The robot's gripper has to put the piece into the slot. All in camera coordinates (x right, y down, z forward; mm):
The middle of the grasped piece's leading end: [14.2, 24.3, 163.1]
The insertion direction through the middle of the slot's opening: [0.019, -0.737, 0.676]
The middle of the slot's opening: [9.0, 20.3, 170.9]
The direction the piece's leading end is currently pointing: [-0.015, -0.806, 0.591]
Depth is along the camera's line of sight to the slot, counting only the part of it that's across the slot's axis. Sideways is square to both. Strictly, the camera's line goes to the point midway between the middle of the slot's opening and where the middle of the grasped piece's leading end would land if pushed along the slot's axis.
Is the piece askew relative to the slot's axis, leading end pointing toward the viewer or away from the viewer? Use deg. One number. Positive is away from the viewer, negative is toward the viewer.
-6
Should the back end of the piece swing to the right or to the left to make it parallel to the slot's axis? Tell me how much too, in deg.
1 degree left
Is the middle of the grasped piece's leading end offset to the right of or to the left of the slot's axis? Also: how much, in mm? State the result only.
5.6 mm right
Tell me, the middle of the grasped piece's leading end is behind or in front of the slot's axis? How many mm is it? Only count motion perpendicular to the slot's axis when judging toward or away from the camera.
2.7 mm in front
